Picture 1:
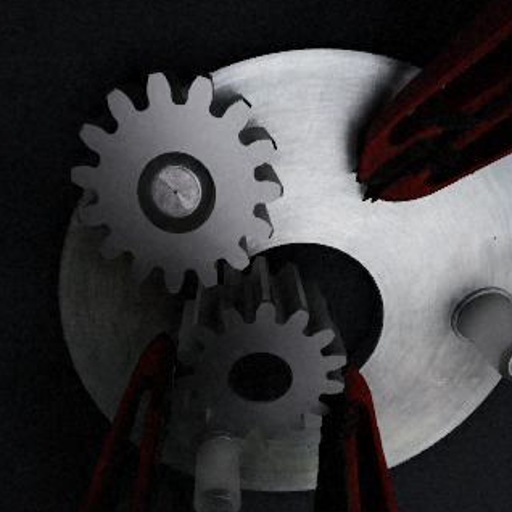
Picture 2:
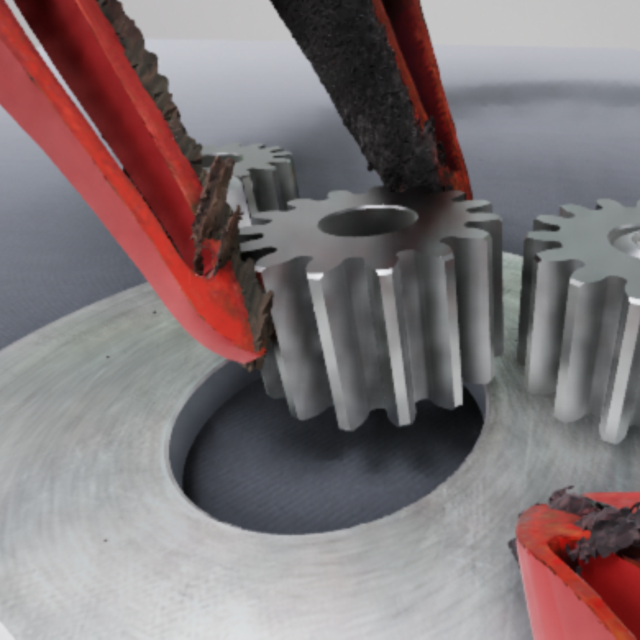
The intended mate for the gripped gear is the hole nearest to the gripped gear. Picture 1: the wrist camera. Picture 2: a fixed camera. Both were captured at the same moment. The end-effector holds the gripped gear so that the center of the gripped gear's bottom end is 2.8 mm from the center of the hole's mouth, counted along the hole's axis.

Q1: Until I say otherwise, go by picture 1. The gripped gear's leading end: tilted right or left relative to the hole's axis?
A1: Right
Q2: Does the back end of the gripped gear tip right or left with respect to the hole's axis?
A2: Left
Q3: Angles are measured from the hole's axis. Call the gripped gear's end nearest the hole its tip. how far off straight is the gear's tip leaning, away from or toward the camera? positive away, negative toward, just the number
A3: -3°
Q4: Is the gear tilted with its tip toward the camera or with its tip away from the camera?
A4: It's tilted 3° with its tip toward the camera.
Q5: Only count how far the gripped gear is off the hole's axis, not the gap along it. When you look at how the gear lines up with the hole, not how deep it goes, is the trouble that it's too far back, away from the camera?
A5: No
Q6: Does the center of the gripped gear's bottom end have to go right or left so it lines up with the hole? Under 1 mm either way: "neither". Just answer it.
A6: Right
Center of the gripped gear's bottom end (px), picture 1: [255, 325]
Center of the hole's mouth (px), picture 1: [294, 328]
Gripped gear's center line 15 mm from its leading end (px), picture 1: [258, 354]
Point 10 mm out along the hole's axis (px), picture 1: [299, 345]
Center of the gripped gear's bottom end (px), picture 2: [387, 353]
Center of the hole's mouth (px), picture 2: [336, 399]
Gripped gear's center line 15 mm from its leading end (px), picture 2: [376, 278]
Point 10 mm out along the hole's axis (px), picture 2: [328, 351]
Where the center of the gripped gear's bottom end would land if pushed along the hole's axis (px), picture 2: [388, 366]
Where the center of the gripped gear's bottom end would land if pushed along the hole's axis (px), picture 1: [255, 320]
